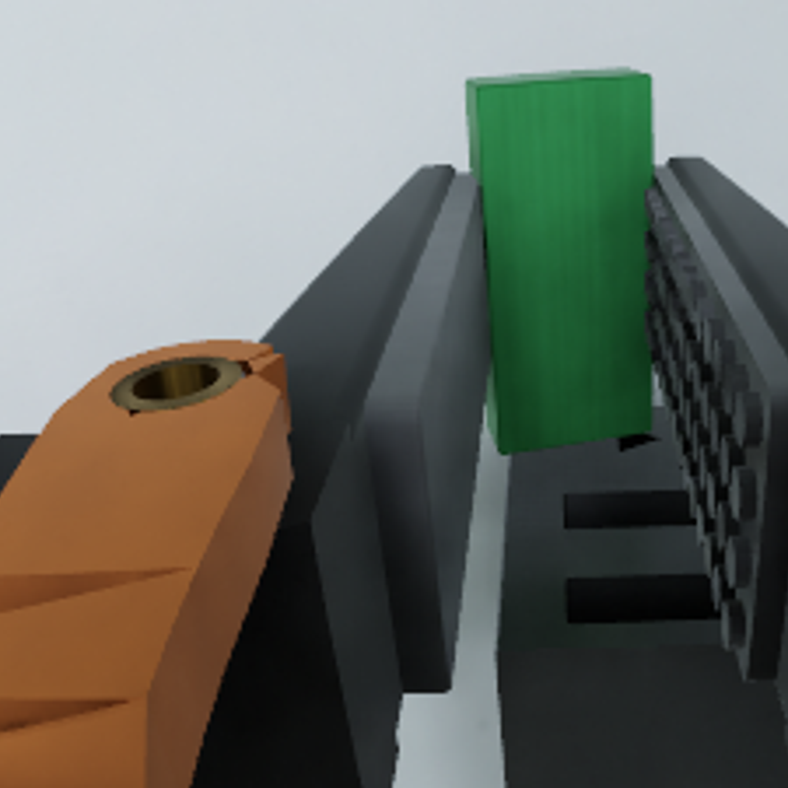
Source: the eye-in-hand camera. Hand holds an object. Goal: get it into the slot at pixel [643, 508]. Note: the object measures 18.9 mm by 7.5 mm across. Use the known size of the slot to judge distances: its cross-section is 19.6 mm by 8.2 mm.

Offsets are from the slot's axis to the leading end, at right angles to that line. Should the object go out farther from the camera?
No

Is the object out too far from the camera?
Yes

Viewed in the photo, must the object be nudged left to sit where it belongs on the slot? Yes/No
No

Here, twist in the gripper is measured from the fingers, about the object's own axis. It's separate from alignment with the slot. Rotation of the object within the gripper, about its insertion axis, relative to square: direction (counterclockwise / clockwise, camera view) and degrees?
counterclockwise, 14°

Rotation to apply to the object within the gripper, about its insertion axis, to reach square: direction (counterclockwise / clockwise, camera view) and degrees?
clockwise, 14°

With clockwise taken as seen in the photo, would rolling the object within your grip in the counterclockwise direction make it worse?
Yes

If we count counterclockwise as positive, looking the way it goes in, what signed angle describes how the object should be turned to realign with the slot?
-15°
